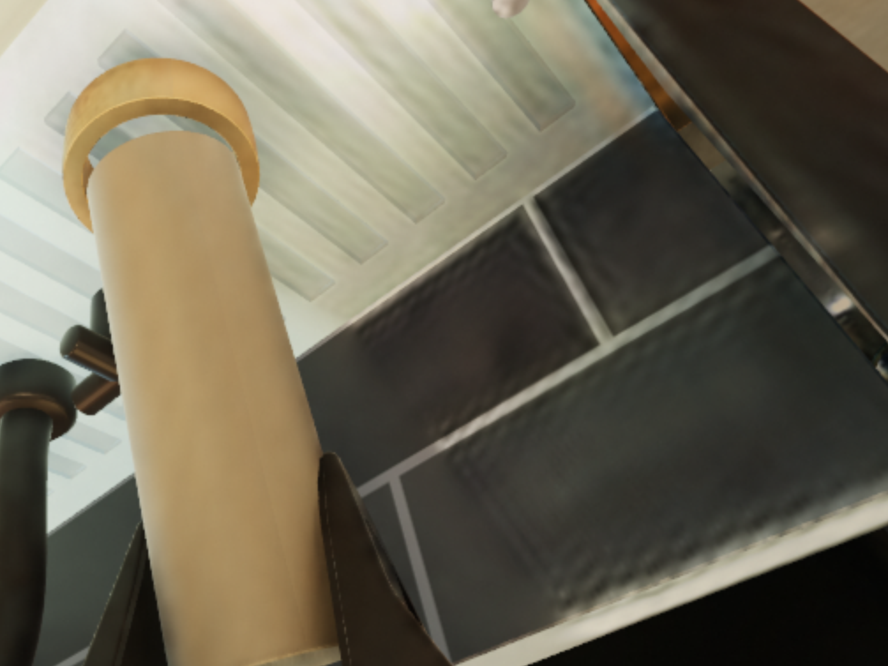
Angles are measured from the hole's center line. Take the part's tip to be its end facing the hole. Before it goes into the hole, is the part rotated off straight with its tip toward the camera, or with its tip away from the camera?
It's rotated with its tip toward the camera.

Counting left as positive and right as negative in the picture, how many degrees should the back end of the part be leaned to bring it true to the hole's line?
7°

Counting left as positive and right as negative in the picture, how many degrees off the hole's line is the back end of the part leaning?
-7°

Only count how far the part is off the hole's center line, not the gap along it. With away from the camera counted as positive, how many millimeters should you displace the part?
7.7 mm

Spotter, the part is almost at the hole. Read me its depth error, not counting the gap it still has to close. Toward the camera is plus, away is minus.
+7.7 mm

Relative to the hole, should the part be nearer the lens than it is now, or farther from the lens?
Farther
